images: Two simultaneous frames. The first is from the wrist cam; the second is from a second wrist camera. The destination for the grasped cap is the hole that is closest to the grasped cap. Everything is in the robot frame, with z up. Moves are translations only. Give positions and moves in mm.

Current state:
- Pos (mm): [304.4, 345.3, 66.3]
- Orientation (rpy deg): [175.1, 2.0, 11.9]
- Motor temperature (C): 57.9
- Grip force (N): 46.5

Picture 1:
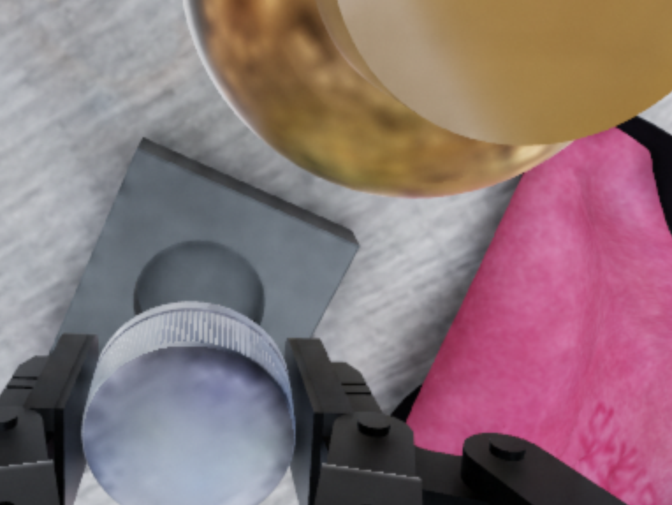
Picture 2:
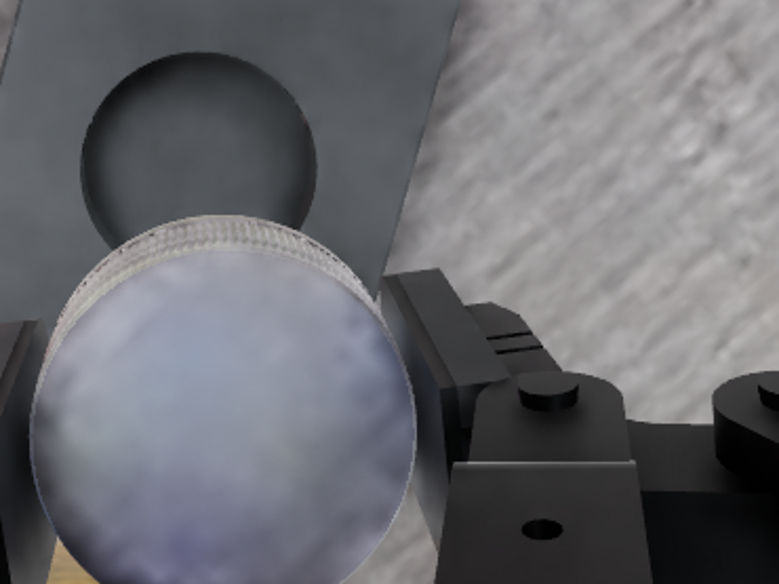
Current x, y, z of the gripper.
[304.4, 345.3, 66.3]
